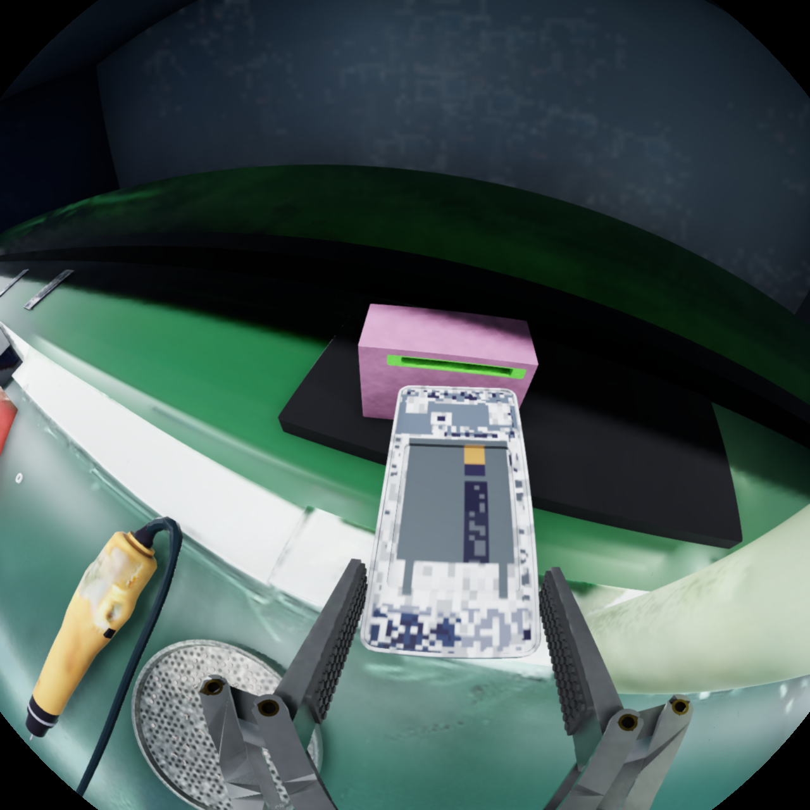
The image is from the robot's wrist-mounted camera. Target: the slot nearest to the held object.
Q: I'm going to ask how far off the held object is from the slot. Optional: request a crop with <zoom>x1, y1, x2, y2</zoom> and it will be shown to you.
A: <zoom>280, 300, 710, 730</zoom>
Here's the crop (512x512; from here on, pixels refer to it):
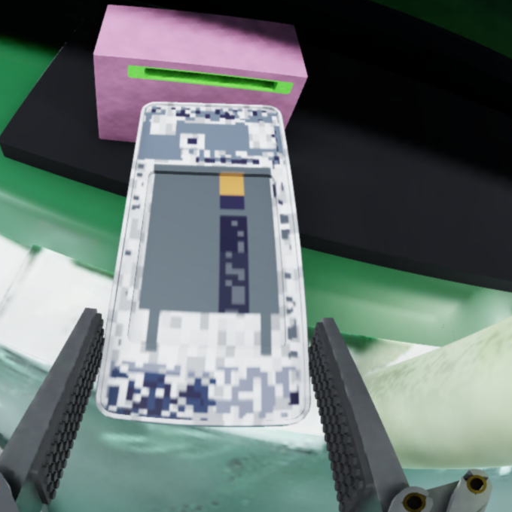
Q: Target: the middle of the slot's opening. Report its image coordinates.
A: (211, 79)
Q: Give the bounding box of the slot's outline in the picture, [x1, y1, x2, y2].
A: [144, 67, 277, 91]
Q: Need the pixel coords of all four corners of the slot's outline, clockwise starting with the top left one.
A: (144, 67), (277, 82), (274, 91), (144, 77)
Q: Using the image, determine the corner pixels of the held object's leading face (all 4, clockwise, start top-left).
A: (148, 100), (274, 104), (272, 113), (149, 109)
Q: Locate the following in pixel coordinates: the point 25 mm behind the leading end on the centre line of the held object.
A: (211, 139)
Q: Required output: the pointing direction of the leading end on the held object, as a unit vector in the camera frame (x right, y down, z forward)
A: [0.10, -0.71, 0.69]
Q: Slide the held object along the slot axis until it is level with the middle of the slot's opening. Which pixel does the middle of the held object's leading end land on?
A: (211, 84)
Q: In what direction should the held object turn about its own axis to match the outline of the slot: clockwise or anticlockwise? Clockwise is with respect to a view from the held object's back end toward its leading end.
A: Clockwise
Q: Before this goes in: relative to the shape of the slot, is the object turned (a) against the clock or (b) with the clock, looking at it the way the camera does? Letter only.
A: a
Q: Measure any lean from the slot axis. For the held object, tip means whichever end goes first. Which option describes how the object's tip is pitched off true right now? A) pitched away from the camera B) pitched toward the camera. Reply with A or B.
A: A
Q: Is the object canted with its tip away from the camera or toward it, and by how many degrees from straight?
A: Tip away from the camera, 4°
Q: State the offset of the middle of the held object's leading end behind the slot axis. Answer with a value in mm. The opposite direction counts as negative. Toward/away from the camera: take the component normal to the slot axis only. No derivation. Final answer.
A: 3.9
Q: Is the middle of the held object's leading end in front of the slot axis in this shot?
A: No
